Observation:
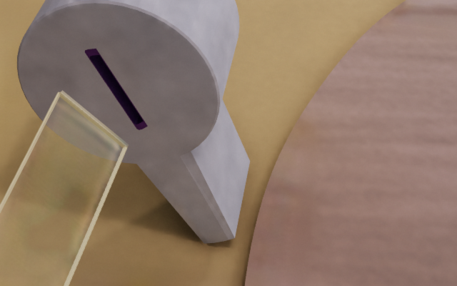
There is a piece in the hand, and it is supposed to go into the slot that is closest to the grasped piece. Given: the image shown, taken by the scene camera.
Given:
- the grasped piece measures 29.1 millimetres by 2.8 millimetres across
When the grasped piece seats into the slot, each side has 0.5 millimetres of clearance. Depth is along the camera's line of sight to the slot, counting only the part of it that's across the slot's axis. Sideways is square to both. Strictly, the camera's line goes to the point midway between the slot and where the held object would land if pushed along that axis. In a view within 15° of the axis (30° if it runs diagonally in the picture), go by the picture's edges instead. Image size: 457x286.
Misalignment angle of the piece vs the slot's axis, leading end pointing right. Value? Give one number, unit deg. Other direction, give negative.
1

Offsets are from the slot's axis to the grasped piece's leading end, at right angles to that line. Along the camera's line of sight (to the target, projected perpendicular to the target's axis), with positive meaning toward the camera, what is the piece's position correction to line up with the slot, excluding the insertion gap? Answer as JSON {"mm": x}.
{"mm": 8.2}

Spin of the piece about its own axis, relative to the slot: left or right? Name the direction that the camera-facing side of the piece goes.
Left
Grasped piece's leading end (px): (94, 116)
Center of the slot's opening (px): (117, 90)
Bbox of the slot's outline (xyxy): [88, 53, 144, 124]
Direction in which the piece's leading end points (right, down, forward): [0.19, -0.67, 0.72]
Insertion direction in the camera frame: [0.16, -0.68, 0.72]
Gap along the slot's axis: 7.2 mm
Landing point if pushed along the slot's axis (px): (100, 102)
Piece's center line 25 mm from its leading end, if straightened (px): (71, 170)
